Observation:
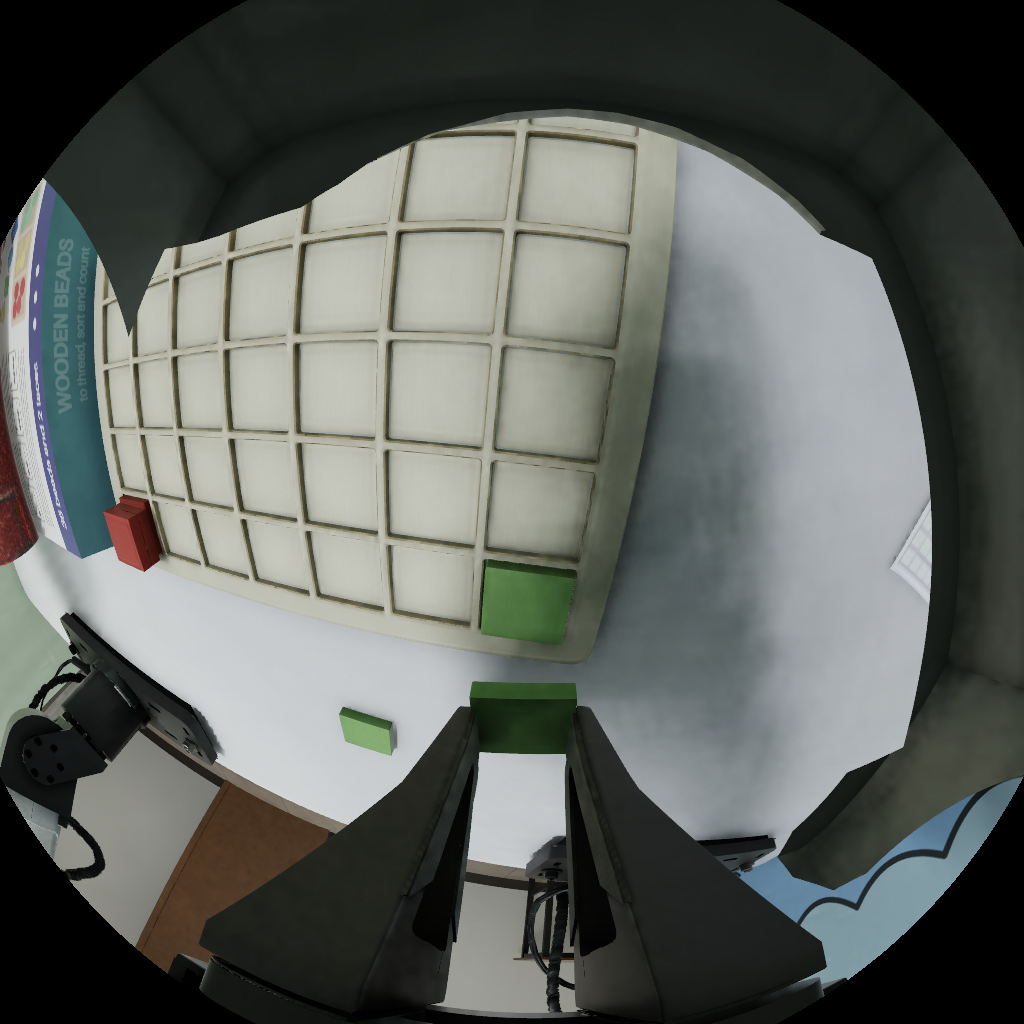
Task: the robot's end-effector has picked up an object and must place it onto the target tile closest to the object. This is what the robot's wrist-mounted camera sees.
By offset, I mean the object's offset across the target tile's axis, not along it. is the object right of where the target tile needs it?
yes
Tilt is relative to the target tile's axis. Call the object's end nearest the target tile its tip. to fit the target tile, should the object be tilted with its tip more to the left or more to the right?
right
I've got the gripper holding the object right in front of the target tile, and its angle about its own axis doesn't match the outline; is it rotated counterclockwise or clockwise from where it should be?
It's rotated 6.4° counterclockwise from where it should be.
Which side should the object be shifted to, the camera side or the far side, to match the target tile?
The camera side, 14.4 mm.
